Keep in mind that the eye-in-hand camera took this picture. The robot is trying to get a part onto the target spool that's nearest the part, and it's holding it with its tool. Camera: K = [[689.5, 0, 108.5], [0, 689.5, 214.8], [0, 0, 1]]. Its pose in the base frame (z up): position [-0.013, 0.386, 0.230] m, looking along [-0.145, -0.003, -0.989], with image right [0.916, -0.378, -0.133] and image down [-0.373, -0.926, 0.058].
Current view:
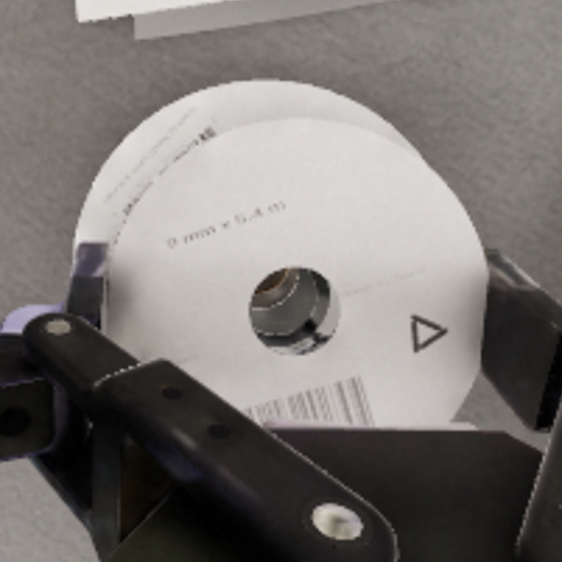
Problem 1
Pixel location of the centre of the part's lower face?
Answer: (275, 295)
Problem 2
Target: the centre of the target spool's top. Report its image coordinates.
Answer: (258, 271)
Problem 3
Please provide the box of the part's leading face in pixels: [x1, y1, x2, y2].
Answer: [107, 125, 447, 456]
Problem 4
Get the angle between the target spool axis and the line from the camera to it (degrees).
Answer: 9 deg
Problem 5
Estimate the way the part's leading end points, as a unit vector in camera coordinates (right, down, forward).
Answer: [0.04, -0.10, 0.99]
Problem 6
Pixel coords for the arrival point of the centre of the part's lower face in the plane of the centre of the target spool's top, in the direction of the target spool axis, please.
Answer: (270, 286)
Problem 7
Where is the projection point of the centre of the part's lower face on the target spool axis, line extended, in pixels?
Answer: (263, 278)
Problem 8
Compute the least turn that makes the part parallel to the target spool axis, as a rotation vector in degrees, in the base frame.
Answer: [-4, -4, 0]
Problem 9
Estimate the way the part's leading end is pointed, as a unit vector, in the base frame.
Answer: [-0.07, 0.07, -0.99]
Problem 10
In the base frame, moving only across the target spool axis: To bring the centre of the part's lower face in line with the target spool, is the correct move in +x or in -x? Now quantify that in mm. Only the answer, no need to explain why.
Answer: -x, 1.3 mm
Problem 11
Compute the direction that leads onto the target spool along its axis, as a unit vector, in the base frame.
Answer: [0.00, 0.00, -1.00]
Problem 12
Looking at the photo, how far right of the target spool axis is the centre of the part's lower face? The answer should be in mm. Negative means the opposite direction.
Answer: +3.1
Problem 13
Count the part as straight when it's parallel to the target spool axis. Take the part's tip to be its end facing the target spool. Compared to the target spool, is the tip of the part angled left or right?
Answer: Left.
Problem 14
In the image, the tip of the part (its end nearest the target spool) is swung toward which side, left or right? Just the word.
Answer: left
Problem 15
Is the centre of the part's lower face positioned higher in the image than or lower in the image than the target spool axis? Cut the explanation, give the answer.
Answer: lower
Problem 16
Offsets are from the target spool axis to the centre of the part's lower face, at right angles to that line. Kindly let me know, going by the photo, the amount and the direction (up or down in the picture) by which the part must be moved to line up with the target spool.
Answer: Up, 4.0 mm
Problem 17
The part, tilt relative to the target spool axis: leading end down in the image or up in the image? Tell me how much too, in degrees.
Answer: up, 2 deg
